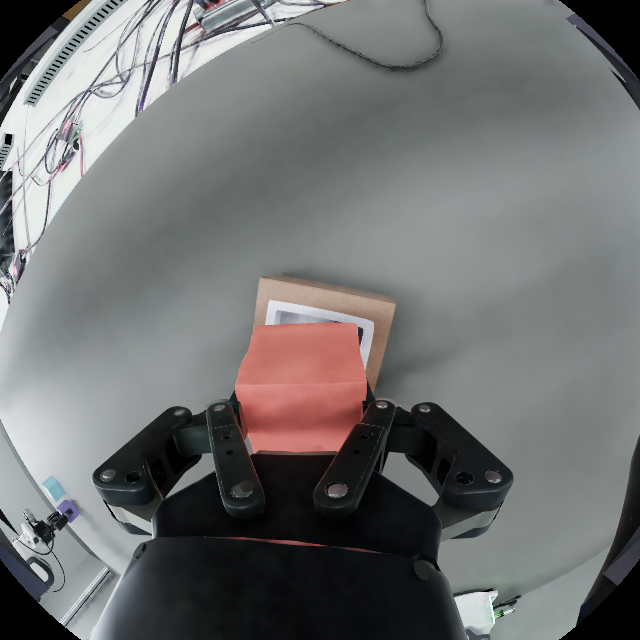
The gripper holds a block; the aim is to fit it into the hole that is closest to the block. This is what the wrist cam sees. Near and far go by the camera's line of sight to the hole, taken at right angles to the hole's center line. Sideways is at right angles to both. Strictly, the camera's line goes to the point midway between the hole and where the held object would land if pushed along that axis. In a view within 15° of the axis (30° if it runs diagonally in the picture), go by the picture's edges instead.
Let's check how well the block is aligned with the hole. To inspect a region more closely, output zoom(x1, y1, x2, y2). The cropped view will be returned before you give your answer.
zoom(220, 280, 410, 470)
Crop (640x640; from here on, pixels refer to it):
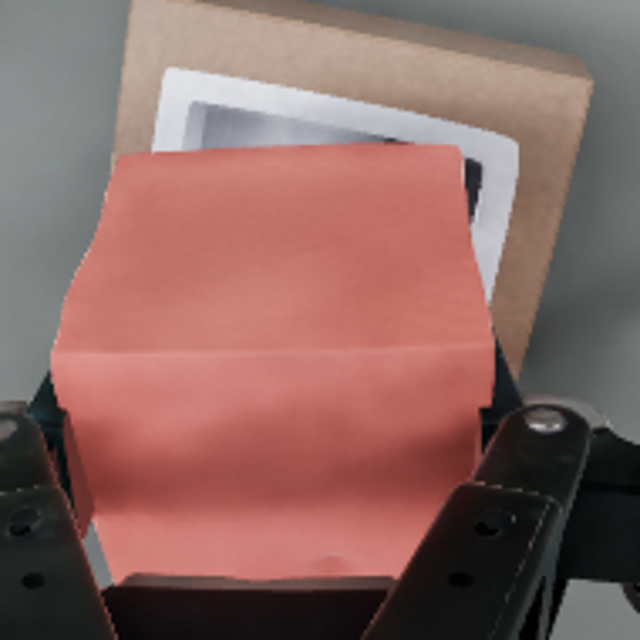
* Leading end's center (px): [297, 281]
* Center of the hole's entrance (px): [312, 261]
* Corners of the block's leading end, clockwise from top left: [113, 149], [469, 138], [454, 389], [154, 397]
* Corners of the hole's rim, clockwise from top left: [187, 95], [492, 159], [431, 414], [156, 348]
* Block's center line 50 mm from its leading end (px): [294, 465]
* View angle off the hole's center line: 23°
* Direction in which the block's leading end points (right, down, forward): [-0.02, -0.44, 0.90]
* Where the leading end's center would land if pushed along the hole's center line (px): [316, 246]
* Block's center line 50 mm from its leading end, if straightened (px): [228, 403]

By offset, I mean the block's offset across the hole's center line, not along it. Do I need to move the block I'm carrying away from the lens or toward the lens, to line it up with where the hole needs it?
I need to move it away from the lens.

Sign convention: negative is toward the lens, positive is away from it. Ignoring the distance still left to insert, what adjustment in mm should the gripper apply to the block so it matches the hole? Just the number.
3.6

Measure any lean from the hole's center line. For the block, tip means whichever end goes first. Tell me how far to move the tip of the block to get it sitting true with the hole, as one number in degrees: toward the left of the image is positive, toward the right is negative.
-16°

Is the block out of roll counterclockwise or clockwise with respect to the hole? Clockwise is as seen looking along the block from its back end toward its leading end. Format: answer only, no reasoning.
Counterclockwise

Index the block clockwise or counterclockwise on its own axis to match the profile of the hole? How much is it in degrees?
Clockwise, 10°

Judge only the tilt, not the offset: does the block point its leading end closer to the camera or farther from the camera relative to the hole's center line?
Closer
